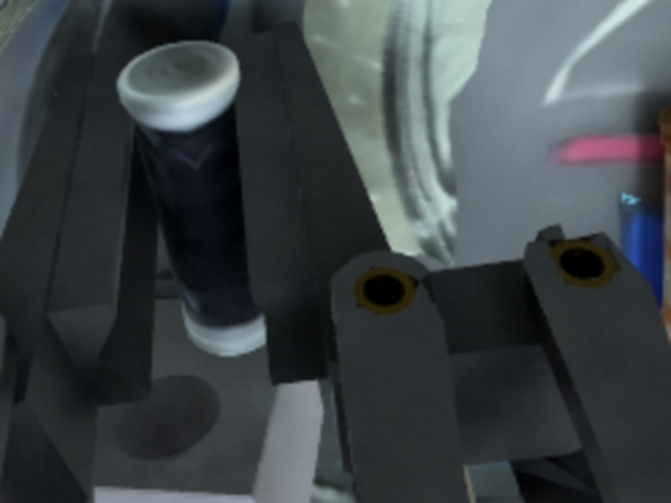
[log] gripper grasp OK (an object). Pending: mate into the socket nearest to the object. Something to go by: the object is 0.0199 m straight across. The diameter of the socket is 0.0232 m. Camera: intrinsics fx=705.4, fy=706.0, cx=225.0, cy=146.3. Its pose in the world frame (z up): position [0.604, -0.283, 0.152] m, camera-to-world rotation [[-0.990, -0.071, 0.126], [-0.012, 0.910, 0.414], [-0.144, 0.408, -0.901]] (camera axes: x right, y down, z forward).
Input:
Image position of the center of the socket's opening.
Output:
(165, 414)

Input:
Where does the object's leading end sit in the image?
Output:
(234, 317)

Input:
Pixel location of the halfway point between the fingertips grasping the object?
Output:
(194, 99)

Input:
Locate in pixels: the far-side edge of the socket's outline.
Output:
(158, 378)

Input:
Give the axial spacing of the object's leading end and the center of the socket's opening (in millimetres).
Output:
16.0 mm

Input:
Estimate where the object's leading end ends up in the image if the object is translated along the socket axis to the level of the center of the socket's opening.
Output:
(249, 378)

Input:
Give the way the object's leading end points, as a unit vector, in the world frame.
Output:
[-0.15, 0.97, -0.20]

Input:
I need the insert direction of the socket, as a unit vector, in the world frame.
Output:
[-0.22, 0.98, 0.00]

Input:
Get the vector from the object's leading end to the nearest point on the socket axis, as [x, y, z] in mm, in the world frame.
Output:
[16.4, 3.6, 9.0]

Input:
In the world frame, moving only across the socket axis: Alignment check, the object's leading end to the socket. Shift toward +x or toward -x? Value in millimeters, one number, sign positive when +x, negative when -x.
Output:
16.4

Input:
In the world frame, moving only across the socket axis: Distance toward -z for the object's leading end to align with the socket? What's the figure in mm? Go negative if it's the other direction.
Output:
-9.0

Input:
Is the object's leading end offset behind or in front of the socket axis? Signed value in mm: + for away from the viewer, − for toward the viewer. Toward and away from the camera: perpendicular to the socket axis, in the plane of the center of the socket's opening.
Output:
2.6

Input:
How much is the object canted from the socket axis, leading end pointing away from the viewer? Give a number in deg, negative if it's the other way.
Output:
12

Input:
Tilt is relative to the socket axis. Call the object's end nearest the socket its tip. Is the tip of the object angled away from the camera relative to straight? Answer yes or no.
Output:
yes
